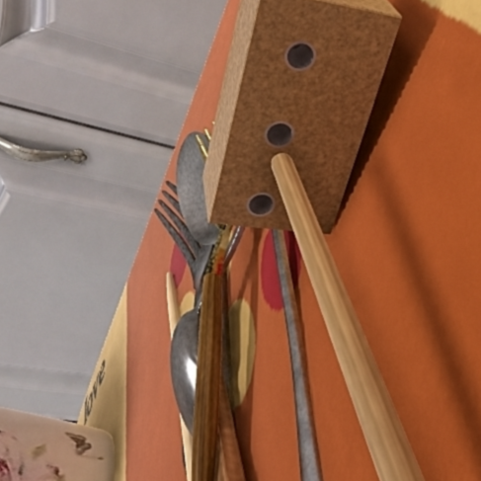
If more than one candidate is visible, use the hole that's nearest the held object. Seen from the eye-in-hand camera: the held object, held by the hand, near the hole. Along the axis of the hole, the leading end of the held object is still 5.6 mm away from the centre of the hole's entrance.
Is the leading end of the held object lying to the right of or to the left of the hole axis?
Left
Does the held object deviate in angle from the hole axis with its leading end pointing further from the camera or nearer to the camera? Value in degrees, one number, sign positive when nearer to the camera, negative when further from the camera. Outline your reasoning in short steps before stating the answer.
Leading end at (280, 160)
50 mm back along its center line: (341, 320)
If it were straight, that would be at (324, 302)
The difference has a component of 24.4 px further from the camera
At about 3.91 px/mm, that's 24.4 / 3.91 = 6.2 mm
Its back end leans asin(6.2 / 50) = 7° that way, so its leading end points nearer to the camera
Answer: +7
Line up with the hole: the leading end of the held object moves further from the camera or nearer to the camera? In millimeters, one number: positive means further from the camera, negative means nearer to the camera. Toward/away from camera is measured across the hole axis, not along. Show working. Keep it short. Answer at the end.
Leading end at (280, 160), hole at (279, 134)
Gap along the axis ≈ 5.6 mm
Pushed straight in, it lands at (277, 148)
Its miss has a component of 12.3 px further from the camera
Scale that way ≈ 3.53 px/mm
Offset = 12.3 / 3.53 = 3.5 mm
Answer: -3.5
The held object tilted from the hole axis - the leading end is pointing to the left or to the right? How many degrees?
2 degrees left
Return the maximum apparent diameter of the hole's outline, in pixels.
25
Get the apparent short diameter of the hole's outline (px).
22
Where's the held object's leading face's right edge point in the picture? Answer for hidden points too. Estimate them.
(291, 156)
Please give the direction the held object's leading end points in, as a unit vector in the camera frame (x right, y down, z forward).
[-0.30, -0.61, 0.74]
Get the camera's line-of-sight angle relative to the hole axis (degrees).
30
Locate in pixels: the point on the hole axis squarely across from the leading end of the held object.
(283, 146)
